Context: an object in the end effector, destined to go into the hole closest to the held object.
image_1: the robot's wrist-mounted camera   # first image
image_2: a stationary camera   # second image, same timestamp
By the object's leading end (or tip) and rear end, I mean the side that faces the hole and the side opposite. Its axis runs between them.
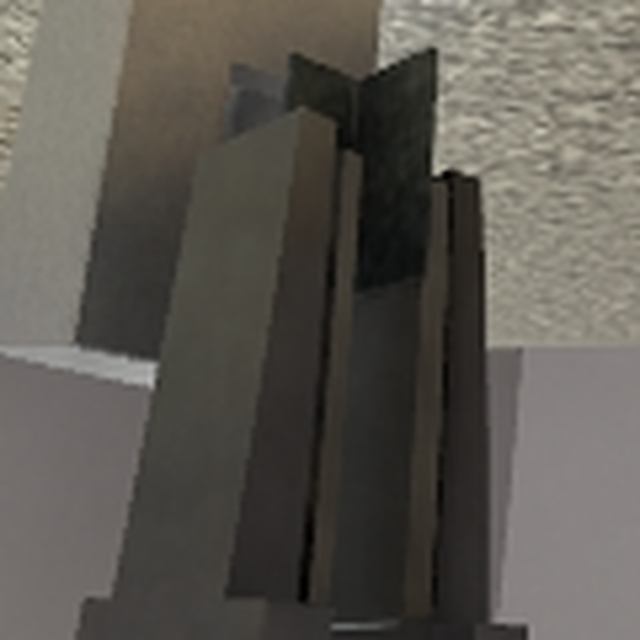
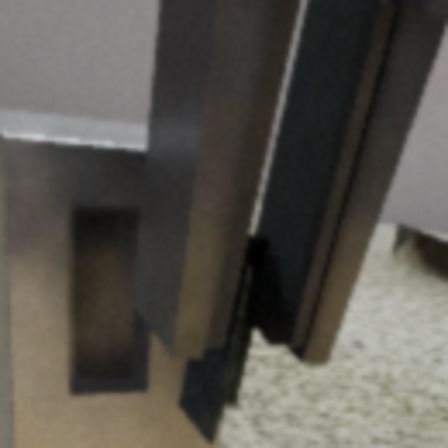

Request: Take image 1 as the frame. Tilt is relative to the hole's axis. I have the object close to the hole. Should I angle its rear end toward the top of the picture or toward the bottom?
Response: Bottom

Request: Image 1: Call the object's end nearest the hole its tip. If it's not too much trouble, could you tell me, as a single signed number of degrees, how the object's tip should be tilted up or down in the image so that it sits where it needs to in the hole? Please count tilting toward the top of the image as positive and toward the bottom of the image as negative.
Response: +6°

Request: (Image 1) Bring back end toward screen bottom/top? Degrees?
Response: Toward screen bottom, 6°

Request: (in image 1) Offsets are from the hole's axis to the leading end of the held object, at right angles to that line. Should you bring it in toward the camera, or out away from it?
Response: Out away from it

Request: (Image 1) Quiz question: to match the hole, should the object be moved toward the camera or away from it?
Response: Away from it

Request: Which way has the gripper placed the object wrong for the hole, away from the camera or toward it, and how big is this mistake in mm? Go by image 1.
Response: Toward the camera, 9 mm.

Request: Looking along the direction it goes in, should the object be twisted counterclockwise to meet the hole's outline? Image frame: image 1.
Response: Yes.
